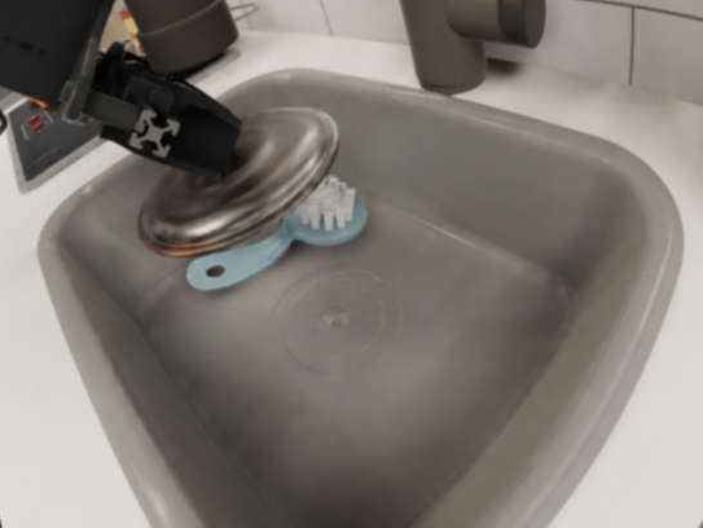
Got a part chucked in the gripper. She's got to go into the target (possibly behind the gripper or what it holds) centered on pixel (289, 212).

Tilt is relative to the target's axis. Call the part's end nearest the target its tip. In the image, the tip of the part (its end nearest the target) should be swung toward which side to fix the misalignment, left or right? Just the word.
left
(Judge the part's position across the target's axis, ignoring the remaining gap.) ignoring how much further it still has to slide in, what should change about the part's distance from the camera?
make it closer
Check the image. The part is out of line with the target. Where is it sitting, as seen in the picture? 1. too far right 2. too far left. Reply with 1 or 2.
2
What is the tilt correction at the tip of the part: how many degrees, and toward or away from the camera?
5° away from the camera
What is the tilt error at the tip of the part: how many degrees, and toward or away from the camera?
5° toward the camera
